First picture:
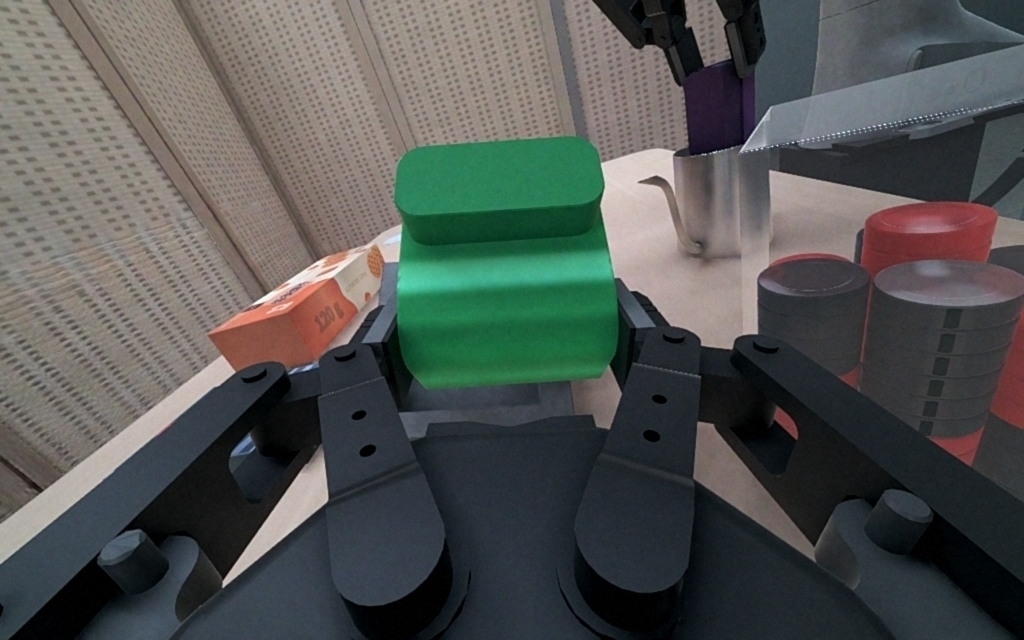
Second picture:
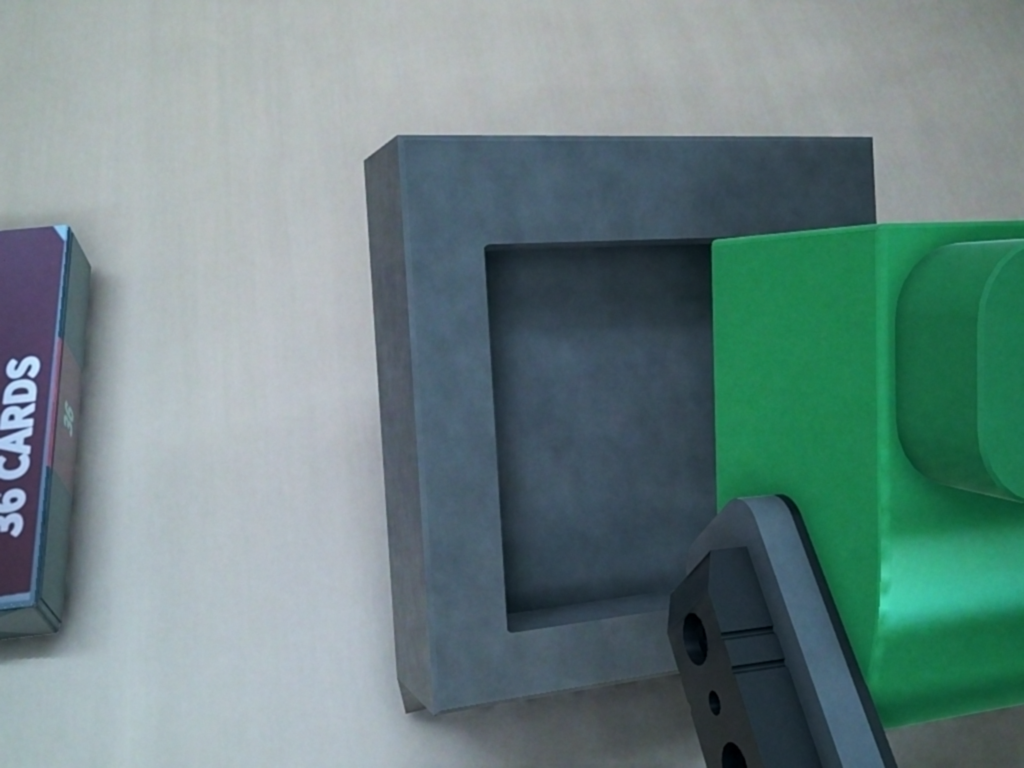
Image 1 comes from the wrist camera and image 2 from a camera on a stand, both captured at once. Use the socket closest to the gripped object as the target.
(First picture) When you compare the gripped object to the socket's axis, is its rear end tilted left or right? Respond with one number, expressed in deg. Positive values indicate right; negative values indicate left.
-2

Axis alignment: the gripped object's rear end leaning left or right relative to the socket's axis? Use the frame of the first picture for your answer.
Left

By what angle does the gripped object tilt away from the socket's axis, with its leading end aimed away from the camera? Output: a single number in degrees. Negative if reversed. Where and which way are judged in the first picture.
3

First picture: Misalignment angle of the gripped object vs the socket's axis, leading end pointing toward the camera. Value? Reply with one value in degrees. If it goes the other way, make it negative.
-3

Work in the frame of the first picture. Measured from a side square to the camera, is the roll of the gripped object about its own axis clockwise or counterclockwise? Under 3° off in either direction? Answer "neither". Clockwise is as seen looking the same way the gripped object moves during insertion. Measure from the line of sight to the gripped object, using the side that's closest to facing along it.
neither

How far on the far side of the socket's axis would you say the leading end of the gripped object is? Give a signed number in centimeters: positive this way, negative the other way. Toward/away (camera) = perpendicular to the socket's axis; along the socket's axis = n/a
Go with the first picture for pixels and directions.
-0.50

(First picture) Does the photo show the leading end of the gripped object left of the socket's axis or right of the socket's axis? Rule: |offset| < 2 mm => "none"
Right

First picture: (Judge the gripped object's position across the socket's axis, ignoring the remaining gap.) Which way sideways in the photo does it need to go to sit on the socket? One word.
left
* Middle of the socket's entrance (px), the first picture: [468, 341]
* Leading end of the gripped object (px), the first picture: [508, 305]
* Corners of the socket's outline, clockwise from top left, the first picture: [405, 288], [529, 281], [542, 403], [394, 413]
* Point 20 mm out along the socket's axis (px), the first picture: [463, 321]
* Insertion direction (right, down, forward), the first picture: [0.01, 0.48, 0.88]
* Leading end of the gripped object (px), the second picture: [900, 445]
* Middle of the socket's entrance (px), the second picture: [669, 424]
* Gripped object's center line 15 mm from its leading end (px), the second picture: [970, 459]
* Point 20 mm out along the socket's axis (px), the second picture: [729, 430]
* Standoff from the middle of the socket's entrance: 3.61 cm
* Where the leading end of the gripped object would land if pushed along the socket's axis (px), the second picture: [767, 432]
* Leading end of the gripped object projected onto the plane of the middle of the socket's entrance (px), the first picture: [509, 344]
